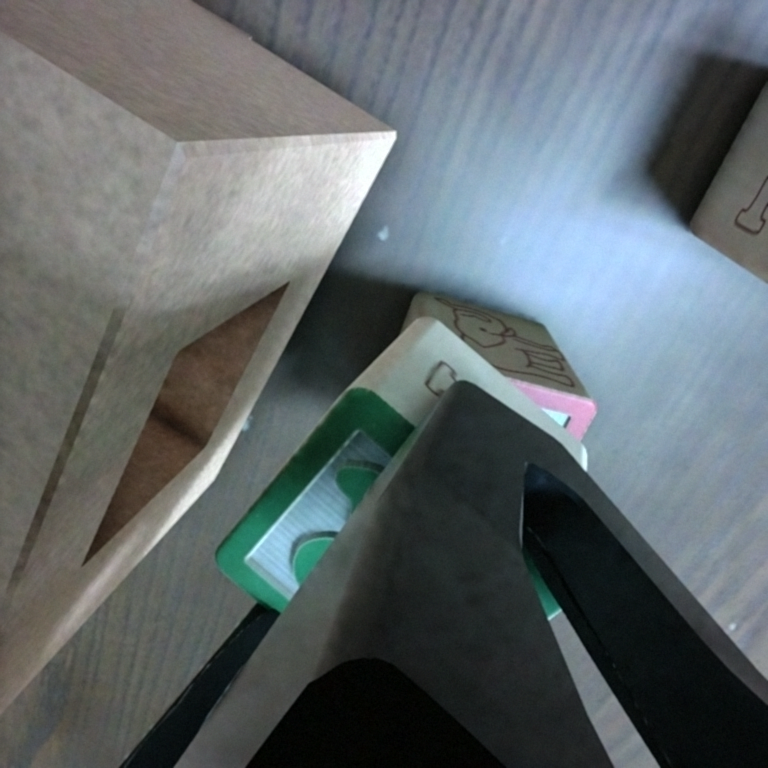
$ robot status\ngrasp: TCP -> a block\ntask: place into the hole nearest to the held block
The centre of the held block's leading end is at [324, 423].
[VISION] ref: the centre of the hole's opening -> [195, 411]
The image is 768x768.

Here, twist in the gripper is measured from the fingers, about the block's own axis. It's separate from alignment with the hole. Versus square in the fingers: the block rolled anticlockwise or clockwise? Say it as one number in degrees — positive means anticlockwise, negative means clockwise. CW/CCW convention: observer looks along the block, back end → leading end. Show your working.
Across its leading end, its midline runs from [264, 496] to [394, 338]
Square in the fingers, that would run from [263, 496] to [395, 338]
So it's rolled about 1° anticlockwise
Answer: 1

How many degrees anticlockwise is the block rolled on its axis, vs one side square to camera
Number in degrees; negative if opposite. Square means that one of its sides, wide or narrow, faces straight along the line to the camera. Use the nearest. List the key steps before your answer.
Across its leading end, its midline runs from [264, 496] to [394, 338]
Square to the camera, that would run from [245, 515] to [400, 334]
So it's rolled about 32° anticlockwise
Answer: 32

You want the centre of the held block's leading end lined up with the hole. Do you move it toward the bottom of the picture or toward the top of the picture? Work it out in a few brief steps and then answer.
Leading end at [324, 423], hole at [195, 411]
Gap along the axis ≈ 14.3 mm
Pushed straight in, it lands at [226, 362]
Its miss has a component of 58.1 px toward the top of the picture
Scale that way ≈ 8.17 px/mm
Offset = 58.1 / 8.17 = 7.1 mm
Answer: down

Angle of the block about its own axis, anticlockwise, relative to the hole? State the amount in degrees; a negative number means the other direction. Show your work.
Across its leading end, its midline runs from [264, 496] to [394, 338]
Matched to the hole, that would run from [263, 496] to [395, 337]
So it's rolled about 1° anticlockwise
Answer: 1

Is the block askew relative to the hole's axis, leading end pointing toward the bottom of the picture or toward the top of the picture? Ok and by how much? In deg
9° up

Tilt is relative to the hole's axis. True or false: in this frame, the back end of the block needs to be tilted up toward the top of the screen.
True

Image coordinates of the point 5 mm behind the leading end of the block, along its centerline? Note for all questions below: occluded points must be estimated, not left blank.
[355, 449]

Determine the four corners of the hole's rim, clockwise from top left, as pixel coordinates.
[177, 351], [291, 279], [205, 446], [79, 570]

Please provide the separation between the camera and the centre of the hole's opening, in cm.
8.4 cm

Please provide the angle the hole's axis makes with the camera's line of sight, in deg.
78

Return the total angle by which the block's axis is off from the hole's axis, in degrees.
9
